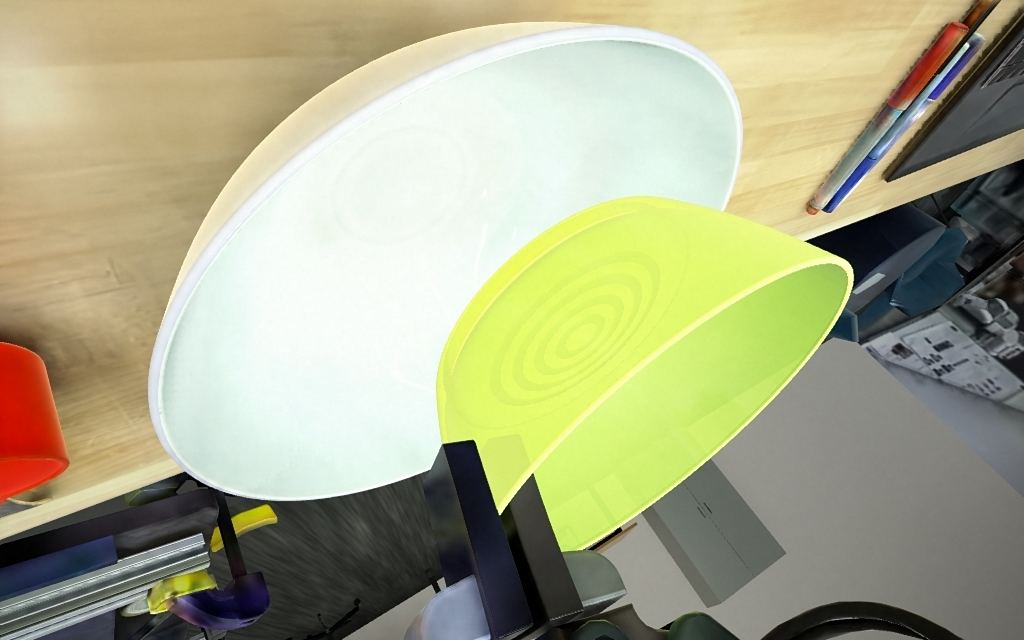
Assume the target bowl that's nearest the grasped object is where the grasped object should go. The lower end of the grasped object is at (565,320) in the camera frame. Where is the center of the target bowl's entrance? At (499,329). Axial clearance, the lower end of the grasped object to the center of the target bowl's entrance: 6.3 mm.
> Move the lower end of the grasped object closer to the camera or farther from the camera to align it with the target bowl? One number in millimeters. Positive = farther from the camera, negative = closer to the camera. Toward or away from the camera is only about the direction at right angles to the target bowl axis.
-9
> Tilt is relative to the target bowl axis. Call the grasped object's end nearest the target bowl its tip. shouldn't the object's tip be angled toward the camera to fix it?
yes
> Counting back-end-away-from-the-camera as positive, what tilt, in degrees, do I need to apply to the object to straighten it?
5 degrees
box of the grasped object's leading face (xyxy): [435, 194, 678, 417]
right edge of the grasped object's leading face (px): (679,230)
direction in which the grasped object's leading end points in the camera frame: [-0.53, -0.66, 0.53]
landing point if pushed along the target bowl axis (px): (554,305)
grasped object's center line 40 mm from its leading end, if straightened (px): (647,427)
